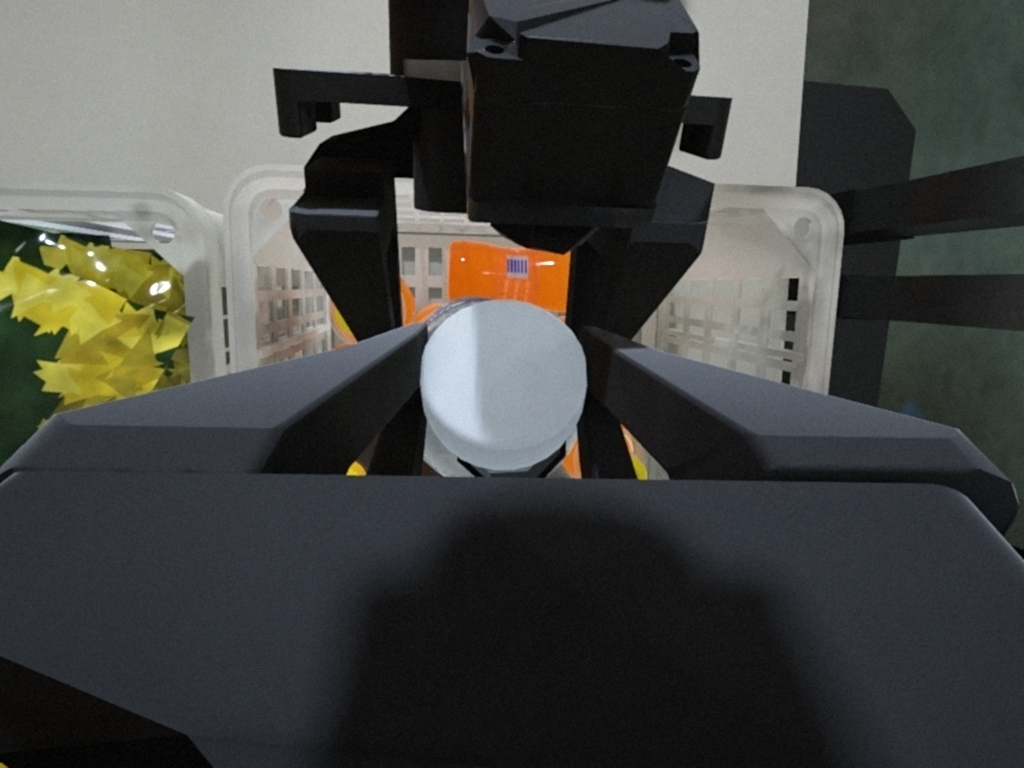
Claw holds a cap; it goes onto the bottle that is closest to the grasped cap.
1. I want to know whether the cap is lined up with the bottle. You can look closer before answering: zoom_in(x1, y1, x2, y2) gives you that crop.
zoom_in(290, 250, 660, 620)
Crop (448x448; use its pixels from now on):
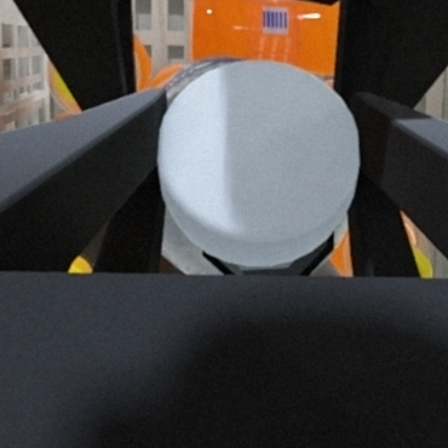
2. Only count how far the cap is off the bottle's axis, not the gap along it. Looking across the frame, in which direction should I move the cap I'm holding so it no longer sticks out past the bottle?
To the right.
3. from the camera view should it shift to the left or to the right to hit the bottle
to the right
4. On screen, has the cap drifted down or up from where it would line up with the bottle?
Up
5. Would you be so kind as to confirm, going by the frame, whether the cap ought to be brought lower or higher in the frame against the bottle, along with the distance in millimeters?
Lower, 10.5 mm
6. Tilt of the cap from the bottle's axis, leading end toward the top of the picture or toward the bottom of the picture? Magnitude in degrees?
34° down
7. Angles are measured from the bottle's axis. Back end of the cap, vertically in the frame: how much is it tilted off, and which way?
34°, up
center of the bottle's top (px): [268, 225]
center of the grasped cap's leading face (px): [257, 176]
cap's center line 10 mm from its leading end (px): [259, 148]
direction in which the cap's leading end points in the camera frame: [-0.04, 0.43, 0.90]
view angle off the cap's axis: 24°
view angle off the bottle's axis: 15°
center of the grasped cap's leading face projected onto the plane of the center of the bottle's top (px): [251, 166]
